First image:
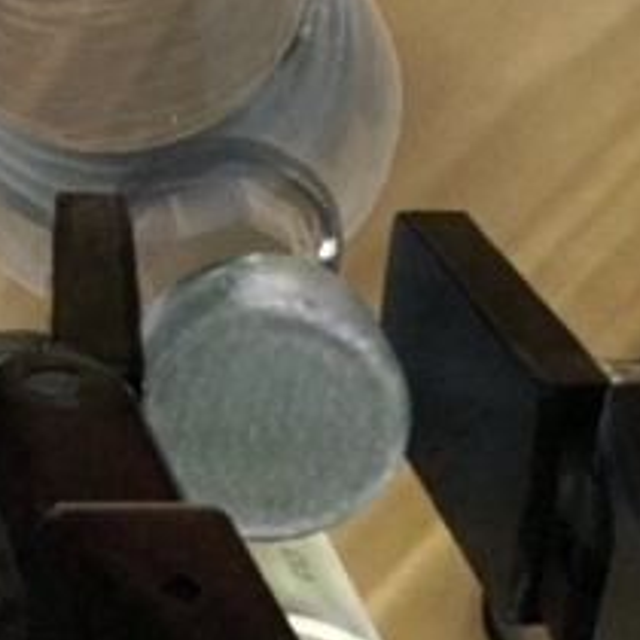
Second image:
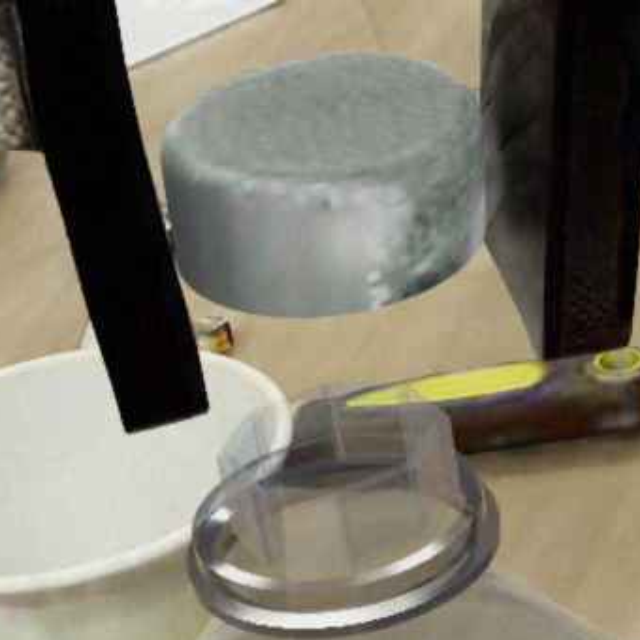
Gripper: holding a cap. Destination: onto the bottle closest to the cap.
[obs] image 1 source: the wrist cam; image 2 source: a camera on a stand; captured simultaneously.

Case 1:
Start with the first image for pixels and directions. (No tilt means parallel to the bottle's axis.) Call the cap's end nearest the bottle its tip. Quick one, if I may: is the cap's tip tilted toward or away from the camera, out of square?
Away
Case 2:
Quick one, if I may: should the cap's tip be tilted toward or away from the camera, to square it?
Toward
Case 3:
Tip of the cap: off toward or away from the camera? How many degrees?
Away, 4°
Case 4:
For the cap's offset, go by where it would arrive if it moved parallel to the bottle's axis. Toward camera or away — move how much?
6.5 mm away from the camera.
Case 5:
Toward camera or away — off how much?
6.5 mm toward the camera.
